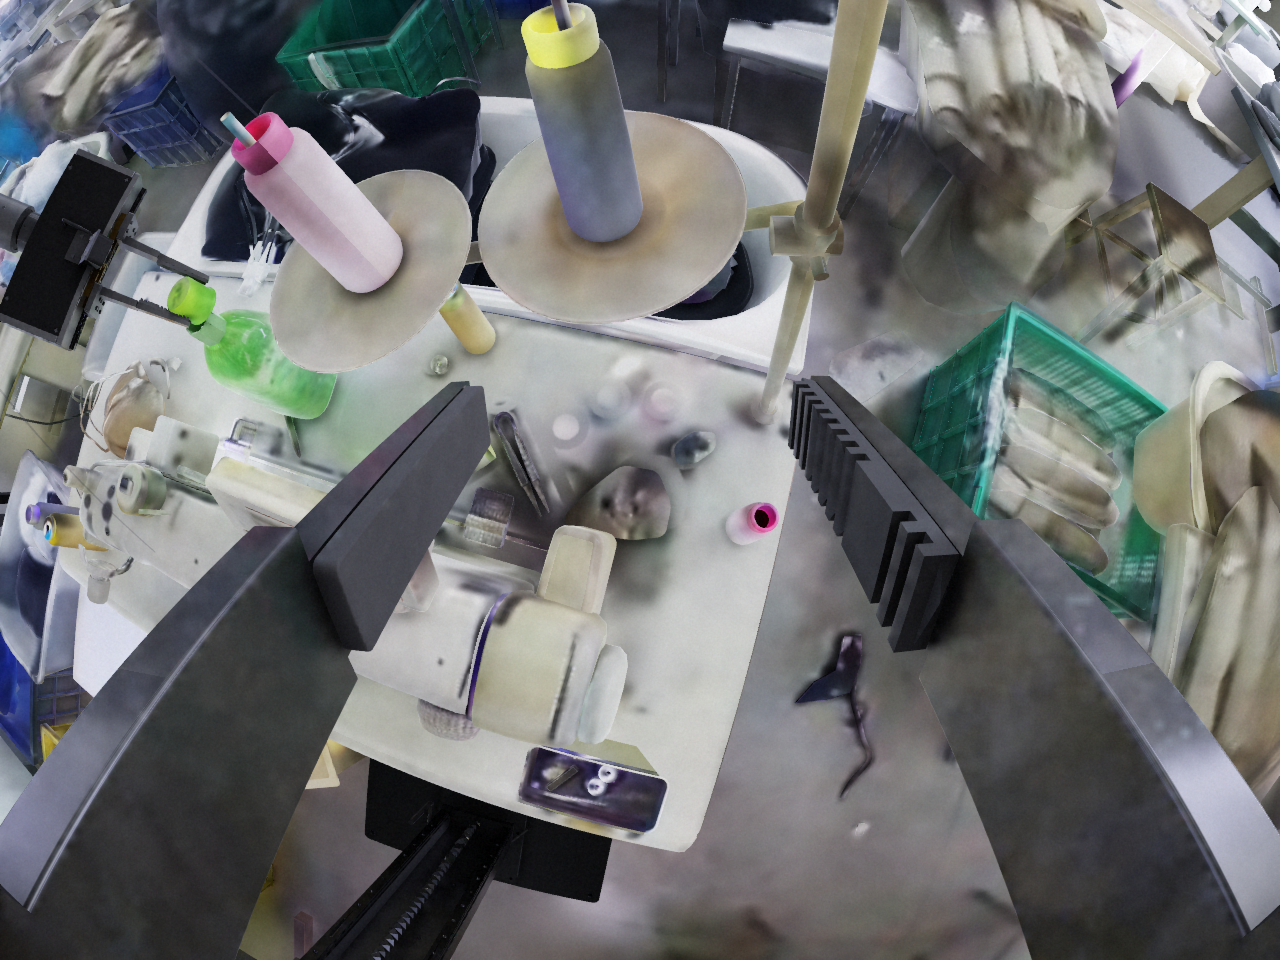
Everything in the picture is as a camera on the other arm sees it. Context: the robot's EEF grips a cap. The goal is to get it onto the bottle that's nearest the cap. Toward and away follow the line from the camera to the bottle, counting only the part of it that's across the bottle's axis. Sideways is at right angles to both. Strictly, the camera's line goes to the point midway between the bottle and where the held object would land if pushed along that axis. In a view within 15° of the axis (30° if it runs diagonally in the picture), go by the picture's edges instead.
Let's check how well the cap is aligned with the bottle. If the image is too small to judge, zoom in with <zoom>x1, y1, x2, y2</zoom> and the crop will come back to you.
<zoom>160, 260, 260, 360</zoom>
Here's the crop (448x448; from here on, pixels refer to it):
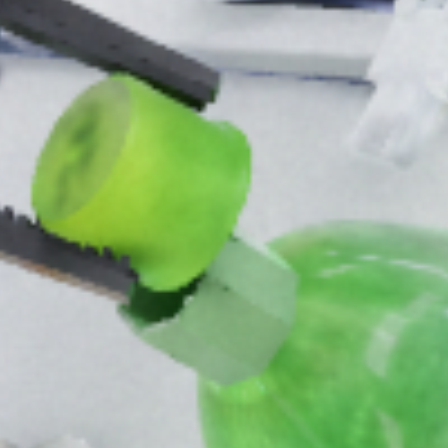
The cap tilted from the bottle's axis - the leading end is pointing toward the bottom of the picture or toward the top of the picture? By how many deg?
up, 0.6 deg
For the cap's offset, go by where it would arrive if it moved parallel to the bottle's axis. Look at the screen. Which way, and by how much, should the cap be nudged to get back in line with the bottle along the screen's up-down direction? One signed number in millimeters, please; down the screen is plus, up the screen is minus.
+13.3 mm
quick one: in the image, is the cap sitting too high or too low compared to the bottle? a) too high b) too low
a
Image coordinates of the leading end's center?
[192, 207]
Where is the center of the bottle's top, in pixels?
[165, 267]
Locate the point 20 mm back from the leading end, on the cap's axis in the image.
[130, 168]
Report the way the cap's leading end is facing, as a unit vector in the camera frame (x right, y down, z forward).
[0.04, 0.16, 0.99]
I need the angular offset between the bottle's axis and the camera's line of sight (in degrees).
52.9 deg
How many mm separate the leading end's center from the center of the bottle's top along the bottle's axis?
3.2 mm
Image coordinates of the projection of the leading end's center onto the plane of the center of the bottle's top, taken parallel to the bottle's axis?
[202, 213]
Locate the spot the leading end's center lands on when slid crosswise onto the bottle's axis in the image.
[155, 261]
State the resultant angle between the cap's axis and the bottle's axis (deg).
1.4 deg
